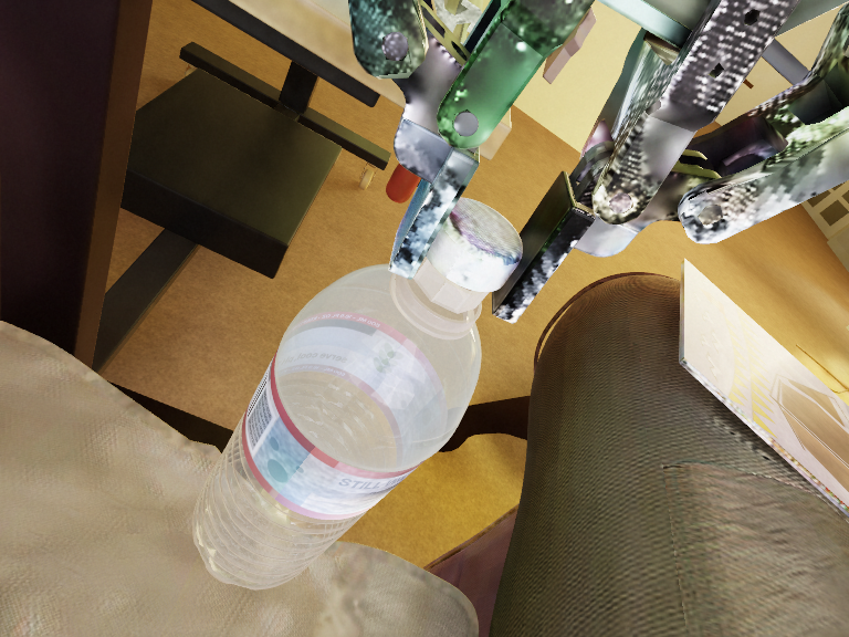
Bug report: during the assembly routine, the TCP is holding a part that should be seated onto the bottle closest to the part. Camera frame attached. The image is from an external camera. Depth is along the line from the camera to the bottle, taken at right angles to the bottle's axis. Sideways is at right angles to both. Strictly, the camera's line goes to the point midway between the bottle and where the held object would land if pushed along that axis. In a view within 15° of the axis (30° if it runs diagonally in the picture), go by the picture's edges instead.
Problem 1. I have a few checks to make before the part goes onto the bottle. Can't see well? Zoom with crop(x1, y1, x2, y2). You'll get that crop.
crop(400, 180, 530, 310)
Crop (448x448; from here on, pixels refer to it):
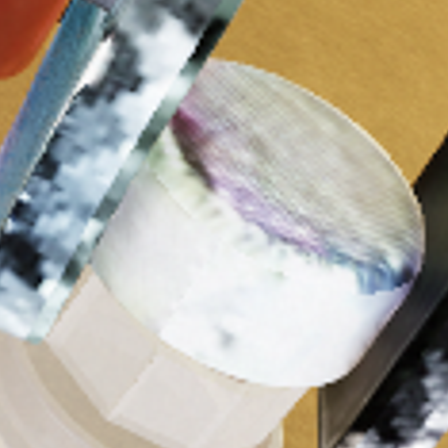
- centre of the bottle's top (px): (206, 296)
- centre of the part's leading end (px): (220, 264)
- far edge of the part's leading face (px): (273, 197)
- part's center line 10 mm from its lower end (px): (282, 170)
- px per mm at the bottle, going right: 12.6
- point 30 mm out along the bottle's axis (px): (436, 2)
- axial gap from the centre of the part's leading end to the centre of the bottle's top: 1.7 mm
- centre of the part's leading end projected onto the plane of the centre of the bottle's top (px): (209, 278)
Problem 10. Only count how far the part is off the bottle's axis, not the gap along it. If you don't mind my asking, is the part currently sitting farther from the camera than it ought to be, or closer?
farther
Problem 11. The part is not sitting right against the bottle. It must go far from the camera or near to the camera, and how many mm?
Near to the camera, by 2.5 mm.
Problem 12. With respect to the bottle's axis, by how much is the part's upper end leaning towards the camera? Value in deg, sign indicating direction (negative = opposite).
2.3
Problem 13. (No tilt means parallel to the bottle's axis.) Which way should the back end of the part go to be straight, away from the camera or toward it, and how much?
Away from the camera, 2.3 degrees.
